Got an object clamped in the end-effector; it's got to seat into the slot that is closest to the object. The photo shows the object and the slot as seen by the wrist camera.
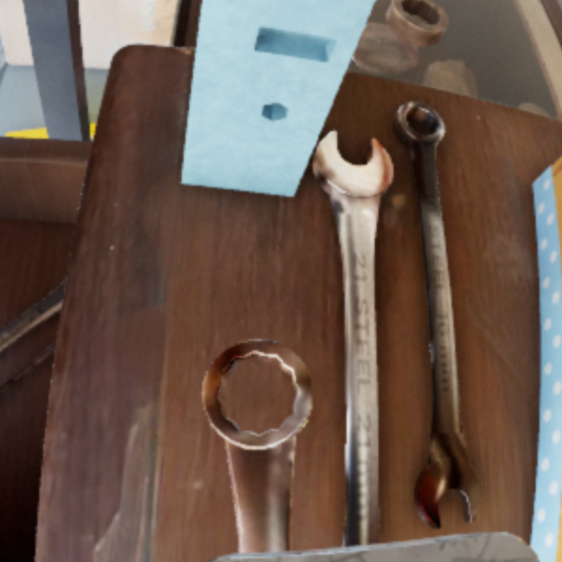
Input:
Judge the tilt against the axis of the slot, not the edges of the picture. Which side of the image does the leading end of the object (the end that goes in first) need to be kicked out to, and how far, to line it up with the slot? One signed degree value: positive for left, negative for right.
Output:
-4°
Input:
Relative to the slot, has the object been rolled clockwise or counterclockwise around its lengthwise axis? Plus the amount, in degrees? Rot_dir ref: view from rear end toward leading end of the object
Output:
counterclockwise, 15°
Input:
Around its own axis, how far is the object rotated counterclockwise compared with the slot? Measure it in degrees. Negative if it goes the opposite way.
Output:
15
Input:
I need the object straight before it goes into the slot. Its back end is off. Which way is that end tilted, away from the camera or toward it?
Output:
Away from the camera.
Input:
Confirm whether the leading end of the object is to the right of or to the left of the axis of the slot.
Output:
left
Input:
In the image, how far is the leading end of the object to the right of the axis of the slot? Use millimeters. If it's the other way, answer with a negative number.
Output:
-11
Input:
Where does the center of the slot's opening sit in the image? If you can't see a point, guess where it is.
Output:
[295, 44]
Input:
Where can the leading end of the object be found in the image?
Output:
[256, 341]
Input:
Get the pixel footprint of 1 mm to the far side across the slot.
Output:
1.9
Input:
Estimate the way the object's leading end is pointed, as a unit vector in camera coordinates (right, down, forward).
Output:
[-0.04, -0.97, 0.25]
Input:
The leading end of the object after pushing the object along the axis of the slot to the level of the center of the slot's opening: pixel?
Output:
[267, 44]
